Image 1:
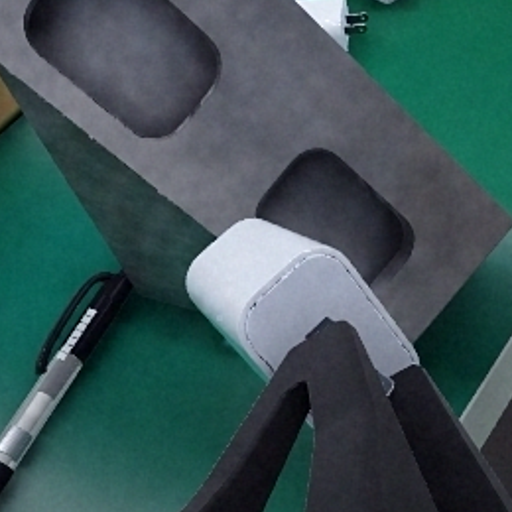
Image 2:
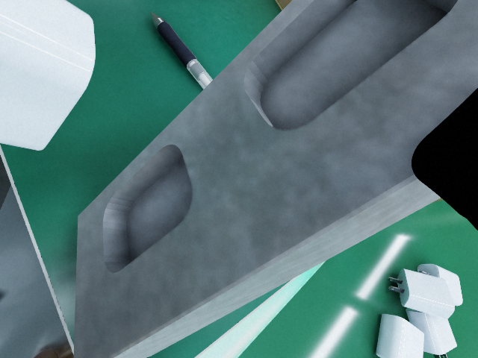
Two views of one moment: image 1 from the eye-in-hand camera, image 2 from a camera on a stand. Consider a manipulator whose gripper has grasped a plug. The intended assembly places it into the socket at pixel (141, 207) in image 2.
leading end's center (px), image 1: (265, 302)
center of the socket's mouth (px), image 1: (337, 230)
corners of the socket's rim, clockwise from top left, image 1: (314, 133), (426, 237), (358, 319), (240, 222)
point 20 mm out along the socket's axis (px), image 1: (357, 242)
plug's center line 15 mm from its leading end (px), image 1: (286, 316)
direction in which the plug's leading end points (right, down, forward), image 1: [-0.40, -0.22, 0.89]
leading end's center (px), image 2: (64, 88)
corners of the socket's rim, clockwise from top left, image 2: (101, 206), (175, 134), (199, 208), (104, 282)
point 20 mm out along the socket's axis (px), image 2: (80, 192)
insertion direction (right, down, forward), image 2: [0.56, 0.30, 0.77]
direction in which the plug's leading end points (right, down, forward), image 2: [0.59, 0.15, 0.79]
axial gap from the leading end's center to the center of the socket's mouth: 31.1 mm
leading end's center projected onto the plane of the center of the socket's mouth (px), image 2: (152, 134)
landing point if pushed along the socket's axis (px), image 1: (246, 274)

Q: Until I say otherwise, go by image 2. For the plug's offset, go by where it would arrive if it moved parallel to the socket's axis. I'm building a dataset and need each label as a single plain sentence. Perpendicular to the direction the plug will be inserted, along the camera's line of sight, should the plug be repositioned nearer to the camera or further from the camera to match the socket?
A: It should be repositioned nearer to the camera.

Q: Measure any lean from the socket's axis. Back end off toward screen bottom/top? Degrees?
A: Toward screen bottom, 8.8°

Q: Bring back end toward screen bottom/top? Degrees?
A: Toward screen top, 8.8°

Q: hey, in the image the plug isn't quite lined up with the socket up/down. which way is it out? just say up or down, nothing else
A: up

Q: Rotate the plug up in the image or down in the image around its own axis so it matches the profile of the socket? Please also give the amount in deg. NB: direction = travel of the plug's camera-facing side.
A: 11.1 deg up
